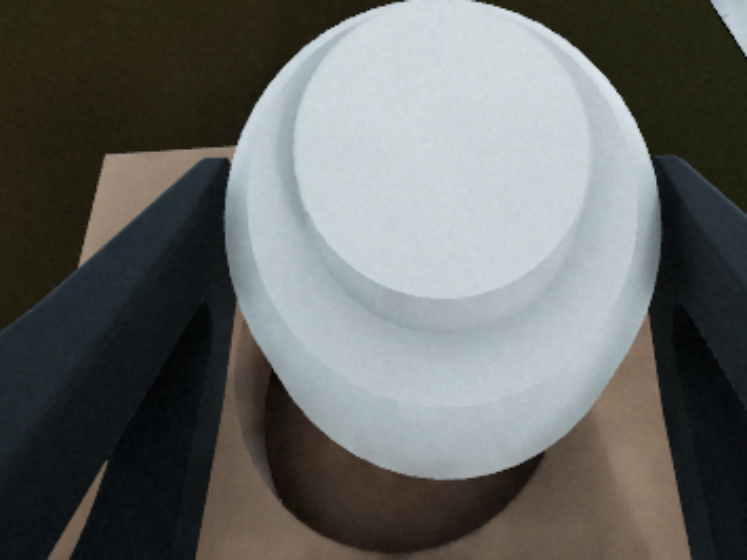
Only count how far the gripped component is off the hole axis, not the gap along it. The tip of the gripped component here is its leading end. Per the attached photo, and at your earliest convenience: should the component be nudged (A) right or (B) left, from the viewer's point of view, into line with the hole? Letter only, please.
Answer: B
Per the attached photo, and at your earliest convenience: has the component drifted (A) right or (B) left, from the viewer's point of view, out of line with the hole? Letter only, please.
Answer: A
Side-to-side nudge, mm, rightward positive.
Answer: -8.0 mm
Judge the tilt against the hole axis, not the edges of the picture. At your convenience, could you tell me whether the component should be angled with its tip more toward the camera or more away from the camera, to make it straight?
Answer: Toward
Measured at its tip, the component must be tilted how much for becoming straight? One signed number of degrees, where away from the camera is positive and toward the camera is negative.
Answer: -10°
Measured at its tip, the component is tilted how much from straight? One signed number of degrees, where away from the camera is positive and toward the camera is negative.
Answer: +10°
